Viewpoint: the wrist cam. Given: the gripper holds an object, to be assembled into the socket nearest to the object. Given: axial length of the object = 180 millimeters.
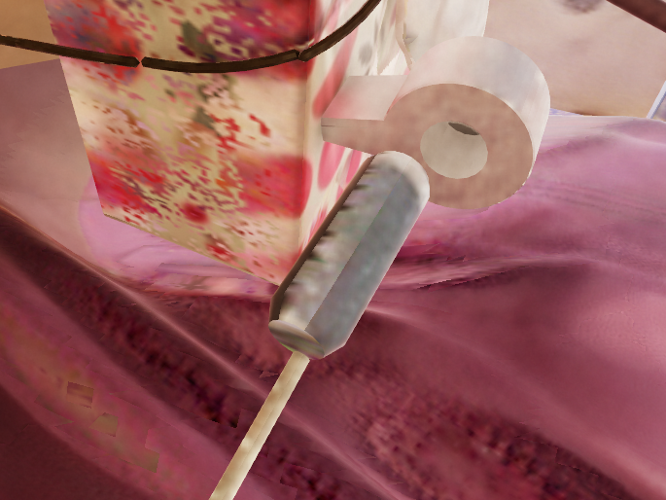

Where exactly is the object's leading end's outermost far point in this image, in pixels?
x=393, y=190
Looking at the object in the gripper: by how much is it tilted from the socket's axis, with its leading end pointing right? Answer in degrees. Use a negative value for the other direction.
+4
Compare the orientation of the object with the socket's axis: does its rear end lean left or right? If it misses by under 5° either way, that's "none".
none
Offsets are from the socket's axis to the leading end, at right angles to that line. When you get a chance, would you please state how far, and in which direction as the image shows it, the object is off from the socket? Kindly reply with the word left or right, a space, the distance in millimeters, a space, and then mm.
left 12 mm
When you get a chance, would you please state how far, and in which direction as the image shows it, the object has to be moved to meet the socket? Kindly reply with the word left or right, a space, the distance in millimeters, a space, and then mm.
right 12 mm
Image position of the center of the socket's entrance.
x=453, y=150
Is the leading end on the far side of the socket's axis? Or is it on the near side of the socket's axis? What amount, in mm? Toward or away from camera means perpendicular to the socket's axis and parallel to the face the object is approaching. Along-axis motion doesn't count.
12 mm to the near side
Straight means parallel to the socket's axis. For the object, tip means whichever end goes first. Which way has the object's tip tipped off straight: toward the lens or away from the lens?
Toward the lens, by 9°.
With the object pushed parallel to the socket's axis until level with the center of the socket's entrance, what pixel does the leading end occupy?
x=432, y=109
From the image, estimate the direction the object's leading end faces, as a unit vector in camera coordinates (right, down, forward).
[0.49, -0.74, 0.46]
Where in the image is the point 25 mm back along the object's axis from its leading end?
x=364, y=233
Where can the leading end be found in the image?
x=401, y=172
